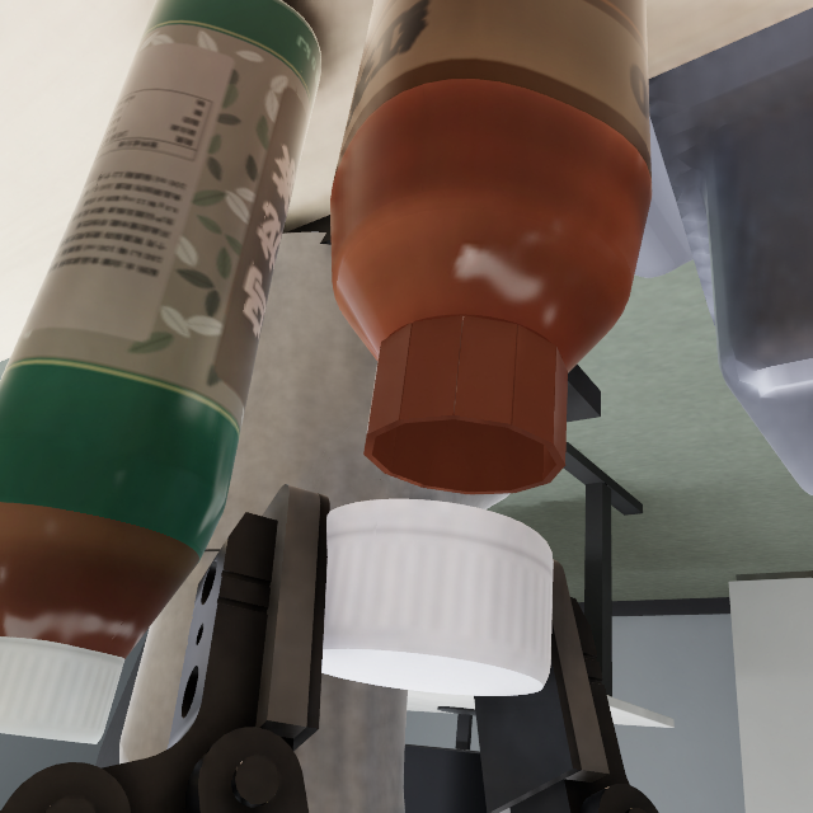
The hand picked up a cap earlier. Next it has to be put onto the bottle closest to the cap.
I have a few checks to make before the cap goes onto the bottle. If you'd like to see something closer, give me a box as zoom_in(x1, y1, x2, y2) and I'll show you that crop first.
zoom_in(250, 360, 630, 740)
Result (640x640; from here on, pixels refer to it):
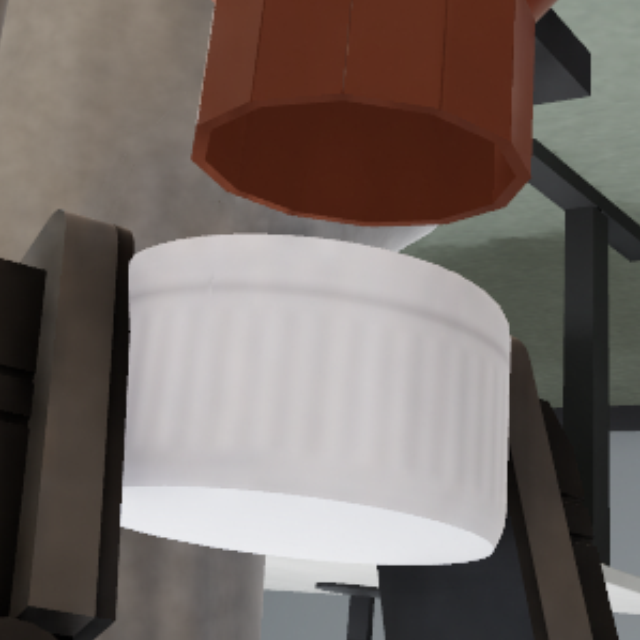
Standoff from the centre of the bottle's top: 13.0 mm
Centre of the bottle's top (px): [356, 168]
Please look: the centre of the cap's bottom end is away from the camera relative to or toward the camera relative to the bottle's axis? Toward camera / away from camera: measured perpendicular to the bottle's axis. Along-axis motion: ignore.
Away
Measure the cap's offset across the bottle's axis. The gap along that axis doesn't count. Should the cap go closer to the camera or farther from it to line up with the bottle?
Closer
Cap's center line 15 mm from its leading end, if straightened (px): [288, 463]
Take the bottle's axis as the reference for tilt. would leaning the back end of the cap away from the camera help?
yes
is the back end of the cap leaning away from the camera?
no
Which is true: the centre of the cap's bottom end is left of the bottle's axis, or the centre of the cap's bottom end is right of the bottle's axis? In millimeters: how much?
3.7 mm left
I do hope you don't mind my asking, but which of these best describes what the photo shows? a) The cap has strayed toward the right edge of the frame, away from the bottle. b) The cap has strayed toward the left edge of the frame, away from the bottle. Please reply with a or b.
b
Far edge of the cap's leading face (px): [302, 357]
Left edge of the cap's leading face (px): [107, 283]
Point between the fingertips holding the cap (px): [261, 368]
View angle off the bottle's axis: 68°
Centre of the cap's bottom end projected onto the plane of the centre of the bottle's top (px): [318, 179]
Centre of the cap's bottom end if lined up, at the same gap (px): [345, 296]
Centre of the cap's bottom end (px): [305, 303]
